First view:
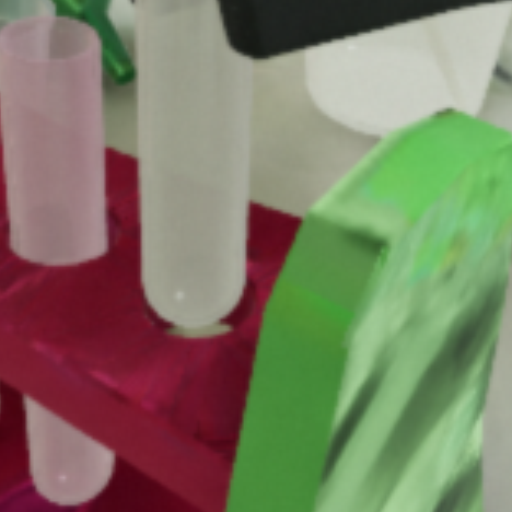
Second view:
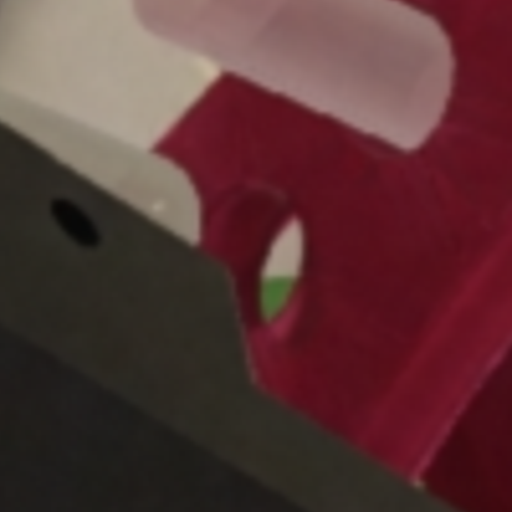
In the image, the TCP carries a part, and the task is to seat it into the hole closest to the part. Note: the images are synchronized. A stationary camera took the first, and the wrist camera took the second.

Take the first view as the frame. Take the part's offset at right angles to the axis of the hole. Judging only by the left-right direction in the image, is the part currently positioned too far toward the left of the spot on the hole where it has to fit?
Yes
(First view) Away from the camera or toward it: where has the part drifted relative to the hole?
Toward it
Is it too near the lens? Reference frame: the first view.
Yes
